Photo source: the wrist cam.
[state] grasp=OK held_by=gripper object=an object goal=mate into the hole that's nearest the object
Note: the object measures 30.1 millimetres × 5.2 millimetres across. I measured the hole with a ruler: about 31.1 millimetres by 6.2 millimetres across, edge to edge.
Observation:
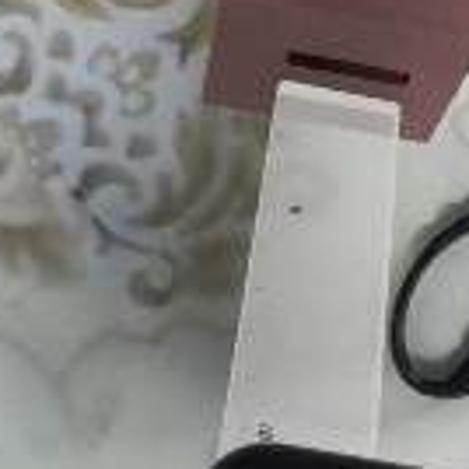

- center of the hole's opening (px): x=348, y=68
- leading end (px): x=339, y=97
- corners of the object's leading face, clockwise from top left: x=280, y=79, x=401, y=103, x=396, y=115, x=277, y=91
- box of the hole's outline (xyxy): [285, 50, 411, 86]
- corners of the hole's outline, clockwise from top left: x=288, y=50, x=411, y=73, x=405, y=86, x=285, y=63
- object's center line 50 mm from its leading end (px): x=318, y=278
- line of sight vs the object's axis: 52 degrees
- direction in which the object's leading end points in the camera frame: [0.06, -0.81, 0.59]
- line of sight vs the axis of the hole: 56 degrees
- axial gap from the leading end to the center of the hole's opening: 8.2 mm
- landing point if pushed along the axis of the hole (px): x=342, y=69
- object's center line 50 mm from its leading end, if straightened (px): x=319, y=287
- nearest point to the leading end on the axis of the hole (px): x=345, y=96
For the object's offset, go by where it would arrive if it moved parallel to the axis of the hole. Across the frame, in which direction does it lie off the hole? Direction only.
left
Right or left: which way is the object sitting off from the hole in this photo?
left
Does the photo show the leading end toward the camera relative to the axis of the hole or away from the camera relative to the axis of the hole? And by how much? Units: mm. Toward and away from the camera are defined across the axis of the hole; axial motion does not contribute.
away, 0.7 mm
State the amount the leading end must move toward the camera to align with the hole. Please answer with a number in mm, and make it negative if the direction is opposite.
0.7
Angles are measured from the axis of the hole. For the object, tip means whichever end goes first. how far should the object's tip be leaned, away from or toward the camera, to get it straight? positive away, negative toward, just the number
-5°
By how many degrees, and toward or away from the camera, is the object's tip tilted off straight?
5 degrees, away from the camera.
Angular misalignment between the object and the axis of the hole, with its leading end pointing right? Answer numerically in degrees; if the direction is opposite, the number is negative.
0
